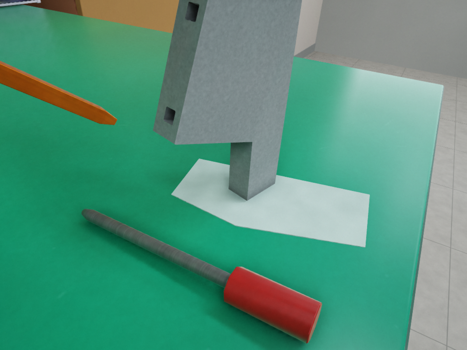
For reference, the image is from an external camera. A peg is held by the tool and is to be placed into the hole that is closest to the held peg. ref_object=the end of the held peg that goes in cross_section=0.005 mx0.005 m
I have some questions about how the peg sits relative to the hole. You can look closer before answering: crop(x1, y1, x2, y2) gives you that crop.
crop(20, 30, 200, 210)
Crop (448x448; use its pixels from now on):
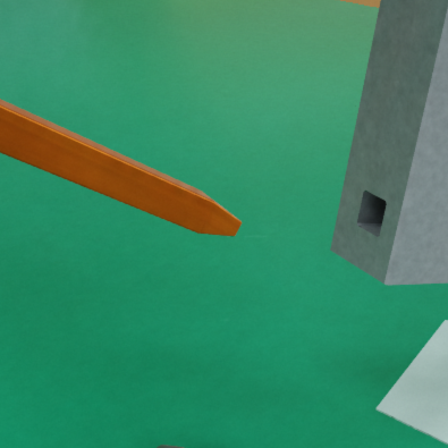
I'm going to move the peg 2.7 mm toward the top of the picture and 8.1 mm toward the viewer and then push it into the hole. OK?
No. Tilt the peg's rear end 20 deg toward the bottom of the picture and 4 deg away from the viewer, pivoting on its leading end. Then make that move, and guide it straight in.
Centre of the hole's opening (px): (371, 213)
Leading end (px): (235, 227)
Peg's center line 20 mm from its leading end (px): (101, 169)
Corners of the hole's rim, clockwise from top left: (364, 189), (387, 201), (378, 237), (356, 224)
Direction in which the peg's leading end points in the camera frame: [0.55, 0.23, 0.80]
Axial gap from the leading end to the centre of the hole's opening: 18.1 mm
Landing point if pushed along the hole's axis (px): (339, 230)
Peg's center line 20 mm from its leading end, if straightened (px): (89, 223)
